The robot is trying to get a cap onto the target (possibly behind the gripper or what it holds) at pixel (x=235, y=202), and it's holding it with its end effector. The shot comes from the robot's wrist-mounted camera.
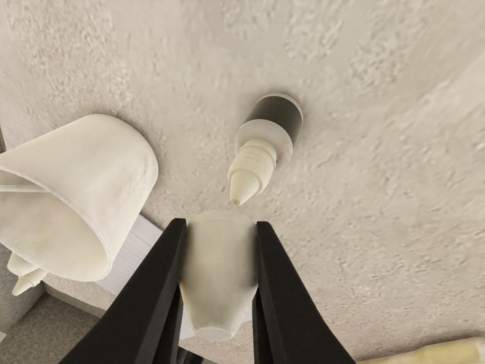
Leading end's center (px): (223, 233)
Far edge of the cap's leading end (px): (214, 253)
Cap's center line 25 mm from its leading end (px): (213, 330)
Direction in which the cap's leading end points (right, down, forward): [0.03, -0.67, 0.74]
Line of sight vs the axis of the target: 46 deg
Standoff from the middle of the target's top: 12.5 mm
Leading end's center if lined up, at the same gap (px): (221, 232)
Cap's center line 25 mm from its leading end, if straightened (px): (183, 322)
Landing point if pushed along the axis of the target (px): (236, 202)
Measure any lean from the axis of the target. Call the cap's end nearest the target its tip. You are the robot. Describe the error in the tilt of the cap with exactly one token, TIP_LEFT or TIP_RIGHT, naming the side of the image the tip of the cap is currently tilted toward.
TIP_LEFT
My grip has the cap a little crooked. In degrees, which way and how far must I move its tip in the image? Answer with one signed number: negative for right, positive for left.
-15°
